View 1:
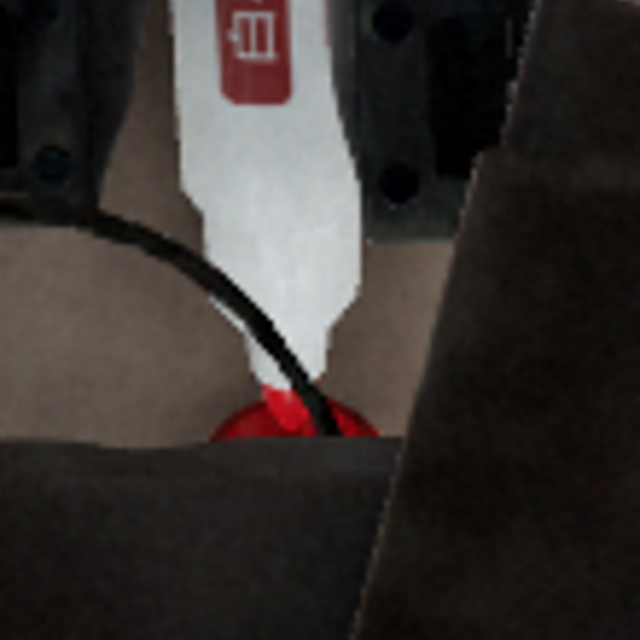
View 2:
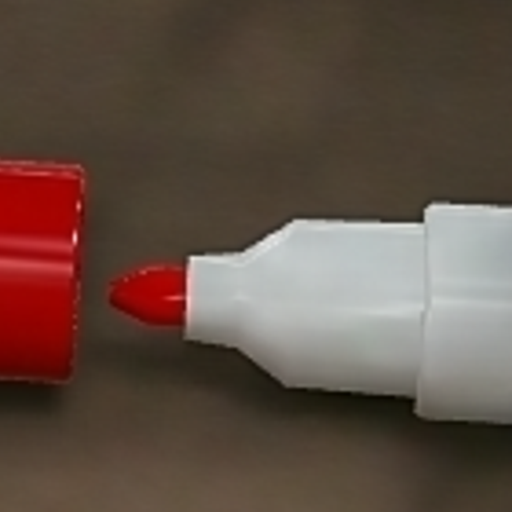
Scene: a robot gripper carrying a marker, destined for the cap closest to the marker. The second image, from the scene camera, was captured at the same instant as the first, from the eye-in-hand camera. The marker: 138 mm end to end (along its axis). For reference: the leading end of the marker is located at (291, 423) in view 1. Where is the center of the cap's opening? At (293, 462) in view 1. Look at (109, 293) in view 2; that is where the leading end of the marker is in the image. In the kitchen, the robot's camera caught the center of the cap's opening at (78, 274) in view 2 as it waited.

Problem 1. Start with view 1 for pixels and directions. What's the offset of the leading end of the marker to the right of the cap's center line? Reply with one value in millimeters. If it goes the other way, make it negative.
0.0
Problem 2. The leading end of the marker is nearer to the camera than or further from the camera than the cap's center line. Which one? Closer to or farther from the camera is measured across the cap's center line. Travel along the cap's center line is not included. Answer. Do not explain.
further
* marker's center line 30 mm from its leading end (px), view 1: (276, 108)
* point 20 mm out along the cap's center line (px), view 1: (283, 251)
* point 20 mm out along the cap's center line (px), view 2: (337, 291)
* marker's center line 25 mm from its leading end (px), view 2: (433, 311)
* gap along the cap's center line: 2.4 mm
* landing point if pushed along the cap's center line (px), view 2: (77, 291)
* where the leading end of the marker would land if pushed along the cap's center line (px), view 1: (292, 448)
